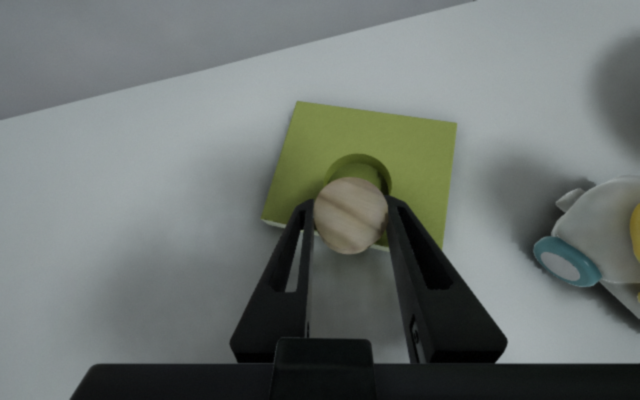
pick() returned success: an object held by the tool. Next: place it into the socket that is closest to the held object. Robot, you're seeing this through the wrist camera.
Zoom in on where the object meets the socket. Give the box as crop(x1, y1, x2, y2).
crop(250, 50, 500, 300)
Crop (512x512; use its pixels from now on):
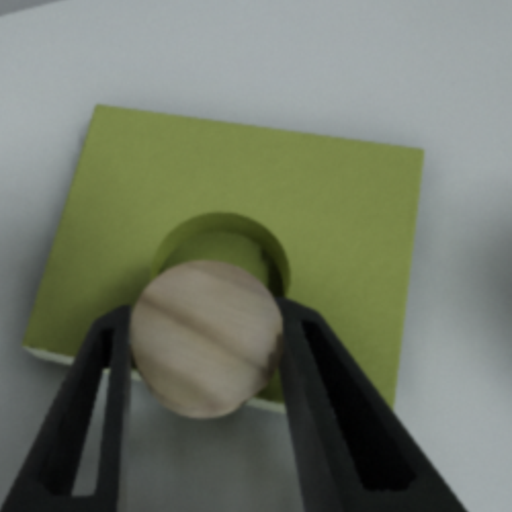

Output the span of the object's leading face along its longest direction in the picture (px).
132

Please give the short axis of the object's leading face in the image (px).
128

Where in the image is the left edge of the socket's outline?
(150, 274)

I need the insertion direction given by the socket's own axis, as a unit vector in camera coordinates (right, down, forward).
[0.11, 0.29, 0.95]

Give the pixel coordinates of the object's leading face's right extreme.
(267, 354)

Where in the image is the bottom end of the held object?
(201, 352)

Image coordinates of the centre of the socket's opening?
(219, 274)

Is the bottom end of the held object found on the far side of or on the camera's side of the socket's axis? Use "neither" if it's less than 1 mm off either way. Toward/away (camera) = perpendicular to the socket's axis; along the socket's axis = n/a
camera's side

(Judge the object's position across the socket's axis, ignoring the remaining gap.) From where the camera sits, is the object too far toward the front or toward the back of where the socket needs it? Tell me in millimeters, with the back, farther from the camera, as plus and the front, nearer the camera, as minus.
-22.1 mm

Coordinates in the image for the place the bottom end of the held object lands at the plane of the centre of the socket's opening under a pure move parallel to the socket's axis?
(201, 357)

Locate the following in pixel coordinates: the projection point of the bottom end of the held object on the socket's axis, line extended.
(219, 265)

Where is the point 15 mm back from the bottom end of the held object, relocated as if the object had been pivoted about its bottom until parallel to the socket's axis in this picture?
(200, 336)

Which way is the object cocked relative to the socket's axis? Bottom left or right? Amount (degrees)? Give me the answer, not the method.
3.5° left

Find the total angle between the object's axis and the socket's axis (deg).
3.9
